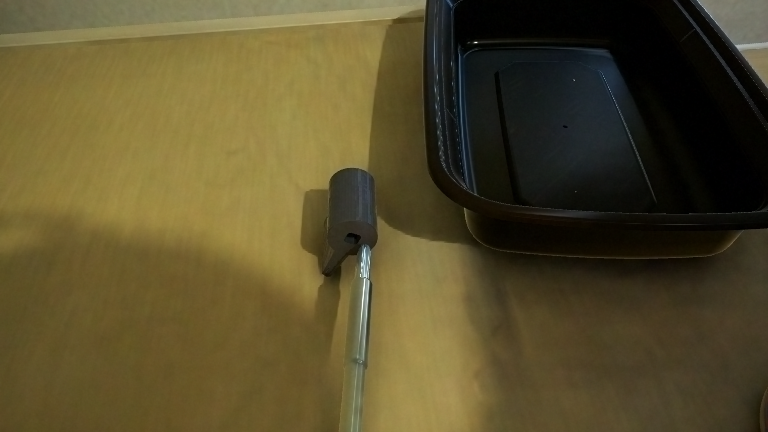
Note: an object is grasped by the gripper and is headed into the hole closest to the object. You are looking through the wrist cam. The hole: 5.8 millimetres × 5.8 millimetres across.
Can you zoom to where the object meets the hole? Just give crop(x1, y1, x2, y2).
crop(320, 210, 430, 320)
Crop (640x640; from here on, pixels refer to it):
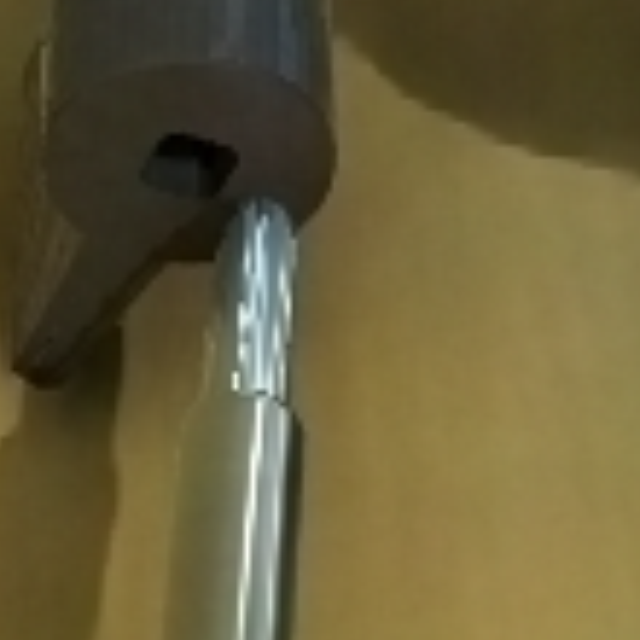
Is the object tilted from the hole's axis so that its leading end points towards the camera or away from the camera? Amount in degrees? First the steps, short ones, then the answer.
Leading end at (260, 196)
30 mm back along its center line: (234, 532)
If it were straight, that would be at (270, 561)
The difference has a component of 26.9 px towards the camera
At about 10.04 px/mm, that's 26.9 / 10.04 = 2.7 mm
Its tail end leans asin(2.7 / 30) = 5° that way, so its leading end points away from the camera
=> 5° away
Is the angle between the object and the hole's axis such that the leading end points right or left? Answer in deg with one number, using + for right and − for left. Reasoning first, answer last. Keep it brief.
Leading end at (260, 196)
30 mm back along its center line: (234, 532)
If it were straight, that would be at (270, 561)
The difference has a component of 36.3 px left
At about 16.64 px/mm, that's 36.3 / 16.64 = 2.2 mm
Its tail end leans asin(2.2 / 30) = 4° that way, so its leading end points right
=> +4
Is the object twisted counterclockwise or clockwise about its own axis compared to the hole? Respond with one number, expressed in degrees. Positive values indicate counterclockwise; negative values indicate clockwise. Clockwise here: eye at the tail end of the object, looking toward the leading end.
+4
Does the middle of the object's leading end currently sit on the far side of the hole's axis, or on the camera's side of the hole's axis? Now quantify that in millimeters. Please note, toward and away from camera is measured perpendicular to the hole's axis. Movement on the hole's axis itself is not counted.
0.2 mm to the far side
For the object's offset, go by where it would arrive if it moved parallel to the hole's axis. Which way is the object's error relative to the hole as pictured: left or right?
Right
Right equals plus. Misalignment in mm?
4.8 mm
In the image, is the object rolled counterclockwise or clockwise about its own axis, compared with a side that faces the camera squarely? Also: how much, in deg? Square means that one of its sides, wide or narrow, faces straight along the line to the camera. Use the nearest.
19° clockwise
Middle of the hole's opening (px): (189, 167)
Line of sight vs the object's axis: 42°
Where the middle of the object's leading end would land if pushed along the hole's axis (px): (260, 168)
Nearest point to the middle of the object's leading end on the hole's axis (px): (189, 195)
